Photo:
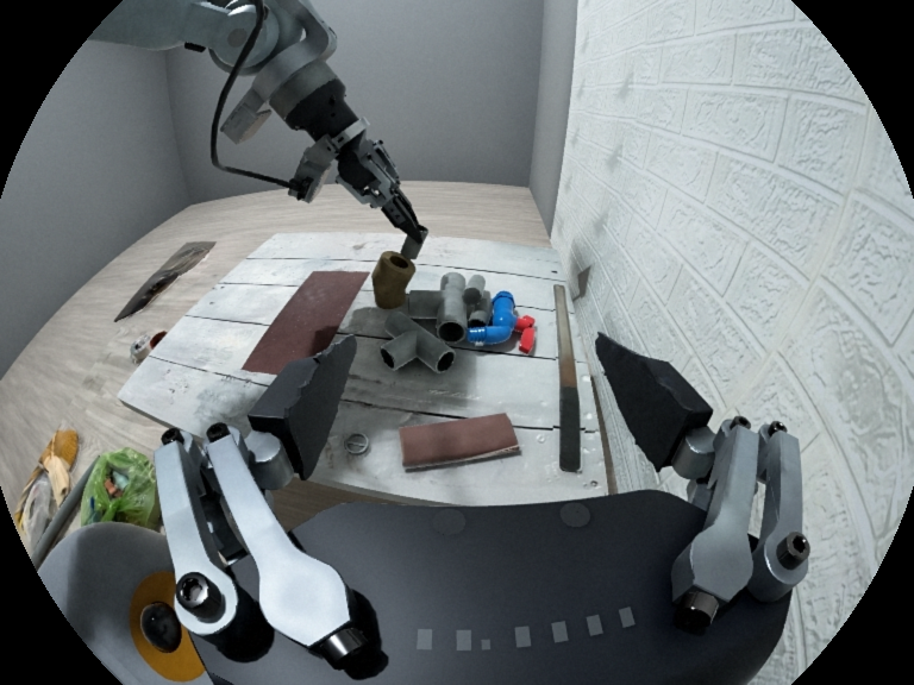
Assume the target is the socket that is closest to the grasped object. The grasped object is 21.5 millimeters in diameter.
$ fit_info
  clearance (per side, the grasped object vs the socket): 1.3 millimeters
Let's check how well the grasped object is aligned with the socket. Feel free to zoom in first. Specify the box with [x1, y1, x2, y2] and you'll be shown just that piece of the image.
[350, 190, 470, 310]
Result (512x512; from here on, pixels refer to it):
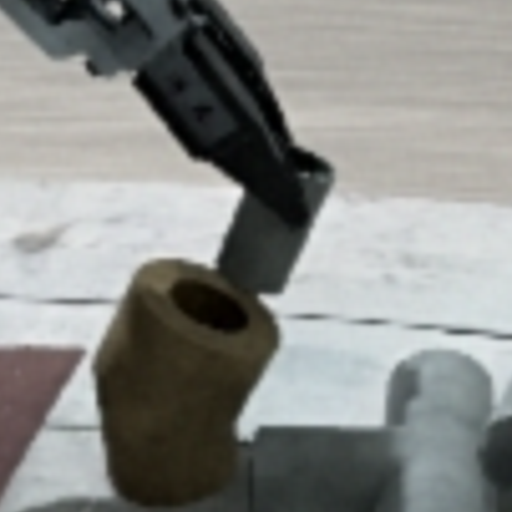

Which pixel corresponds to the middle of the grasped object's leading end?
(249, 276)

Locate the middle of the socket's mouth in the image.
(209, 305)

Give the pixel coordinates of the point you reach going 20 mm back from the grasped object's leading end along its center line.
(275, 215)

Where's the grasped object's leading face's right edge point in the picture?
(284, 291)

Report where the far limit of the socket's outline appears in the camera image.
(219, 288)

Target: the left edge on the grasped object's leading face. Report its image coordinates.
(214, 261)

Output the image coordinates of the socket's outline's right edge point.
(247, 326)

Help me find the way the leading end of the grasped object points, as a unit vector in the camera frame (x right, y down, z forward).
[-0.43, 0.71, 0.56]

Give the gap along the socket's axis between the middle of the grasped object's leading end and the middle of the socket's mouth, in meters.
0.0076

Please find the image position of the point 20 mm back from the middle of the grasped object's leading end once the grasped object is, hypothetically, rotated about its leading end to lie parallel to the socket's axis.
(281, 219)

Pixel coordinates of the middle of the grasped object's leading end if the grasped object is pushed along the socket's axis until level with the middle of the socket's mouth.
(237, 297)

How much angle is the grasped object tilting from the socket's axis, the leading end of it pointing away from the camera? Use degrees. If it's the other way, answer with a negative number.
-1

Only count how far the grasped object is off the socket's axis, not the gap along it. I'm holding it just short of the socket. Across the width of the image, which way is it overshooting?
To the right.

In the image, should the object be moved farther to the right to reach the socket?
No

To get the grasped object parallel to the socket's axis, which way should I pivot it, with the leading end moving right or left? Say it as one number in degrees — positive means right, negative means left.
-5

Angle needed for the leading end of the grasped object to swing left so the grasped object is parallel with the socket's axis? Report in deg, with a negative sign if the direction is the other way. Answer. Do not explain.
5

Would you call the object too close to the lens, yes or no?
No
